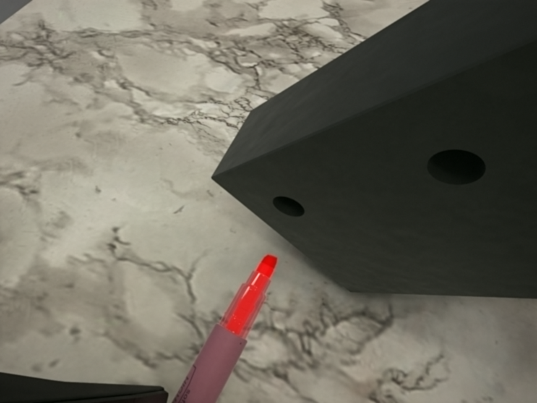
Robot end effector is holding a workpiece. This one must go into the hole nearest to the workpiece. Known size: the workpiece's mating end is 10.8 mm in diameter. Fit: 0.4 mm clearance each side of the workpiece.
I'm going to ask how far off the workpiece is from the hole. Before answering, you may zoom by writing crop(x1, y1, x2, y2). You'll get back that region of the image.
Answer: crop(90, 123, 370, 403)
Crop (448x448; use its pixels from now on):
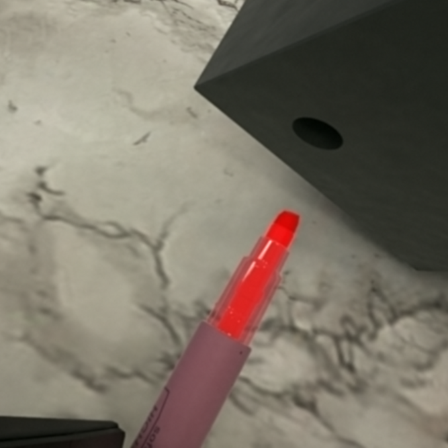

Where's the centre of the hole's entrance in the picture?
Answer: [317, 134]

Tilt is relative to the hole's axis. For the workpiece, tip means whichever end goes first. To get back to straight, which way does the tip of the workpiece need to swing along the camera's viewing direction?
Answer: Away from the camera

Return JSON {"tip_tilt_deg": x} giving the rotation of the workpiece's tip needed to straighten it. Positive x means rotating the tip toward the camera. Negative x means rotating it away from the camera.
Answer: {"tip_tilt_deg": -10.3}

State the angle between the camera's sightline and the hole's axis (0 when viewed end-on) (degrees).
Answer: 60.8°

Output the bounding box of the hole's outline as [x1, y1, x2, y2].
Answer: [292, 117, 343, 149]

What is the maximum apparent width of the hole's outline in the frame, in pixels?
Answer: 54 px

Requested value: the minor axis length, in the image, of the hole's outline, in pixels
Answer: 27 px

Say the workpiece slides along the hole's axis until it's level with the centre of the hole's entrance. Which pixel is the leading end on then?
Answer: [325, 136]

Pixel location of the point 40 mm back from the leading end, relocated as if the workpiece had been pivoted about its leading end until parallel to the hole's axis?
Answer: [203, 421]

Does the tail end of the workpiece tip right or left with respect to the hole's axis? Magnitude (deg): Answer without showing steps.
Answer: Left, 4.9°

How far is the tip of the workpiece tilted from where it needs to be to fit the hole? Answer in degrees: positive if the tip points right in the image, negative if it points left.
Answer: +4.9°

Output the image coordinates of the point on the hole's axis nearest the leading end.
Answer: [285, 206]

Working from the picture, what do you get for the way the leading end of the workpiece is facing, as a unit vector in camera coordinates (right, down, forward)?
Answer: [0.47, -0.83, 0.31]

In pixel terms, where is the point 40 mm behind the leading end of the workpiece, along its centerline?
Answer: [187, 408]
